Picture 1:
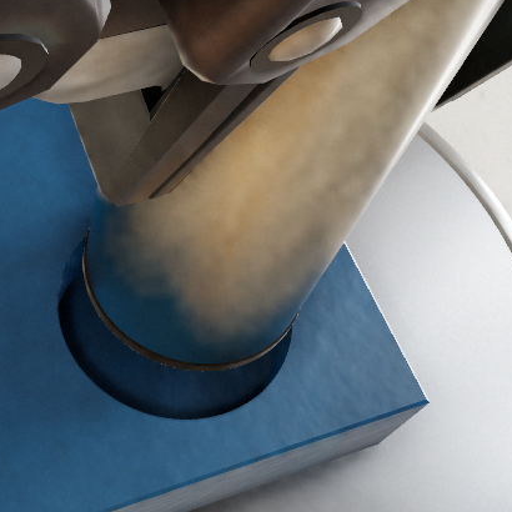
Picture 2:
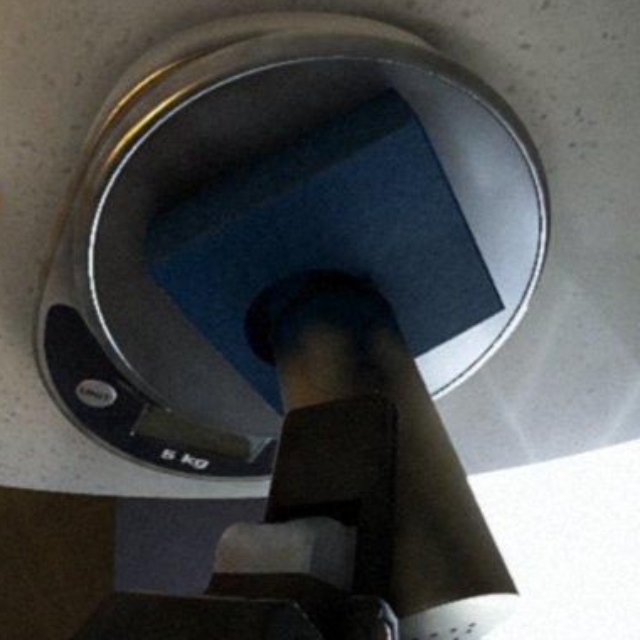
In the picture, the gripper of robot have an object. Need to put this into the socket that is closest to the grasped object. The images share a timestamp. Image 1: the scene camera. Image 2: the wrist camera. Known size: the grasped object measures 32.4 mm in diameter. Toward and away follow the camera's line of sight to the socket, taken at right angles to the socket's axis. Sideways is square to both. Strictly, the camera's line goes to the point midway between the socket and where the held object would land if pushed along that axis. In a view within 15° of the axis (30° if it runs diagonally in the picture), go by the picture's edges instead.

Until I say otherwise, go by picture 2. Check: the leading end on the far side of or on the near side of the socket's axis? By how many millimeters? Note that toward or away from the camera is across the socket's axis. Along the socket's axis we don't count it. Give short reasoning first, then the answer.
Picture 2: leading end at (333, 332), socket at (311, 323)
Picture 1: leading end at (193, 269), socket at (176, 307)
Let g be the gap along the axis, d the offset away from picture 2's camera, and s the offset to the right in picture 2
s ≈ 4.7 mm
In picture 2 it looks 3.6 mm out along the axis: 0.67 g + 0.74 d - 0.02 s = 3.6
In picture 1 it looks 0.2 mm across the axis (right is positive): 0.9 d - 0.43 s = 0.2
Solving: g = 2.8 mm, d = 2.5 mm
Answer: 2.5 mm to the far side
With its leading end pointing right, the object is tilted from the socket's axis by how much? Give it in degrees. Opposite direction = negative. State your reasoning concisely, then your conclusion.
Leading end at (333, 332)
50 mm back along its center line: (385, 494)
If it were straight, that would be at (384, 496)
The difference has a component of 0.9 px right
At about 5.17 px/mm, that's 0.9 / 5.17 = 0.2 mm
Its back end leans asin(0.2 / 50) = 0° that way
Answer: 0
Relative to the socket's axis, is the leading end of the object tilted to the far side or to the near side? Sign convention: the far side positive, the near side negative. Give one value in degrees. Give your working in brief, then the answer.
Leading end at (333, 332)
50 mm back along its center line: (385, 494)
If it were straight, that would be at (384, 496)
The difference has a component of 1.1 px to the near side
At about 2.47 px/mm, that's 1.1 / 2.47 = 0.4 mm
Its back end leans asin(0.4 / 50) = 0° that way
Answer: 0
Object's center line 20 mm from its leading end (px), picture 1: (225, 189)
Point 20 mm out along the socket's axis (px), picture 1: (207, 233)
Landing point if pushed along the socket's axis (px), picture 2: (331, 326)
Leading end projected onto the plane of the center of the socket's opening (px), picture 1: (190, 278)
